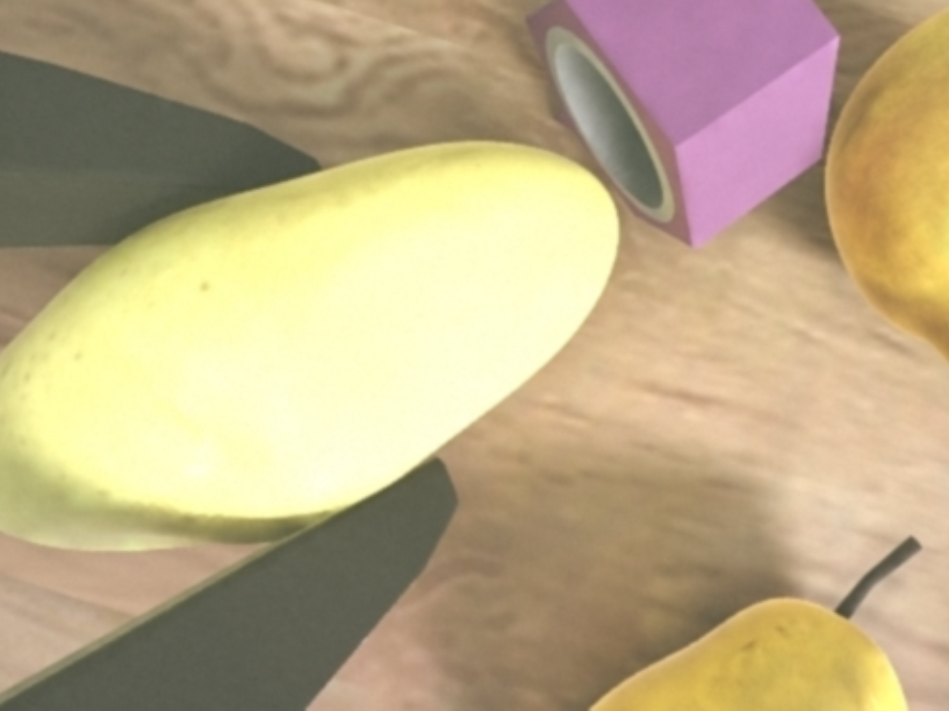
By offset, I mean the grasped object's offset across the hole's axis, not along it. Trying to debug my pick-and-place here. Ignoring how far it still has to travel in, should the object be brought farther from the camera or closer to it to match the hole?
Farther
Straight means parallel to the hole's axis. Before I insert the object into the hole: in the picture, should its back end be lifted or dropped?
Dropped
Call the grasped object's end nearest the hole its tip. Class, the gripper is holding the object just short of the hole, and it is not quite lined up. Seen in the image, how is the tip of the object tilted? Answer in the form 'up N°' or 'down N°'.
down 9.1°
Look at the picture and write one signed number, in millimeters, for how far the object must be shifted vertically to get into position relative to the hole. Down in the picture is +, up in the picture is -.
-11.4 mm
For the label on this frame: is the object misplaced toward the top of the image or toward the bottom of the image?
Bottom
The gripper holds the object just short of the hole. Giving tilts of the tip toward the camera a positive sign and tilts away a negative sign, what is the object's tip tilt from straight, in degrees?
+7.8°
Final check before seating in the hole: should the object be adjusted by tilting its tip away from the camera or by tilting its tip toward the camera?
It should be adjusted by tilting its tip 7.8° away from the camera.
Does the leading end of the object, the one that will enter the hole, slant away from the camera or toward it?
toward
